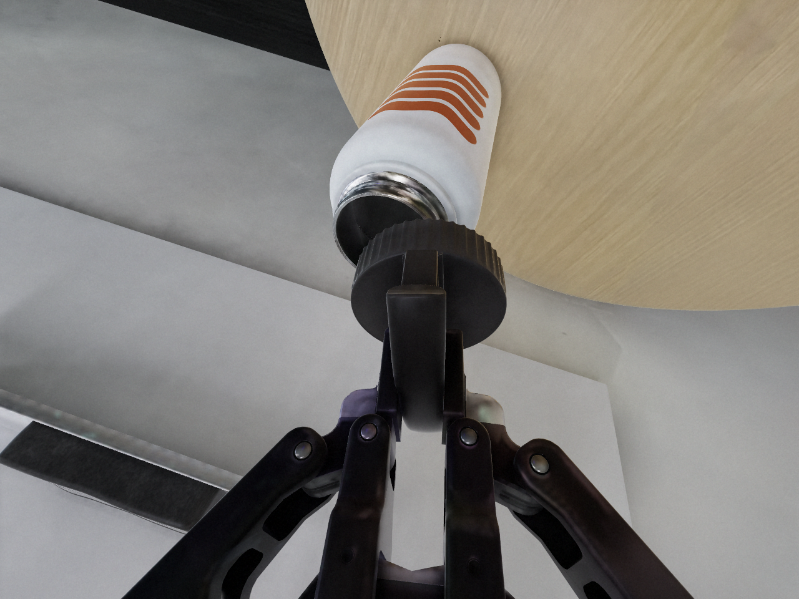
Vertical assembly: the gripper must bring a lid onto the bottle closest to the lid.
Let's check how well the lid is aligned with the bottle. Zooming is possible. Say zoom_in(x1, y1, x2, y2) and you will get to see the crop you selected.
zoom_in(230, 190, 560, 520)
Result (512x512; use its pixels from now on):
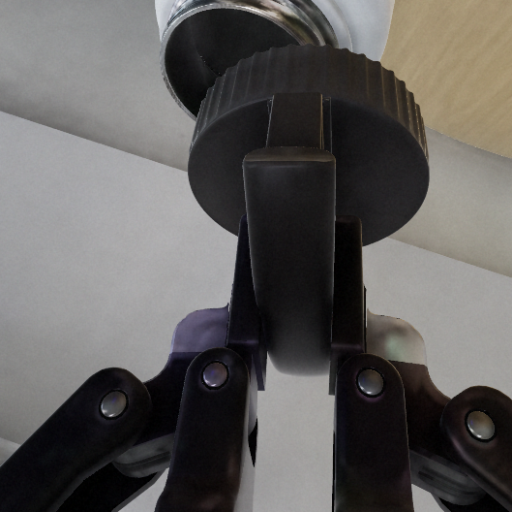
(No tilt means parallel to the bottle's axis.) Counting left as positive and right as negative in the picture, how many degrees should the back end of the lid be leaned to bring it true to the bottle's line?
9.4°
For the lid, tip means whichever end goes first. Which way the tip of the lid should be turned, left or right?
It should be turned to the right.
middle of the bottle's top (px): [239, 82]
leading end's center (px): [308, 137]
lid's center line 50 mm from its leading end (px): [300, 280]
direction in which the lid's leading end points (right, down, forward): [0.09, -0.74, 0.67]
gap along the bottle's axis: 16.5 mm
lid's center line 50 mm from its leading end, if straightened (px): [266, 274]
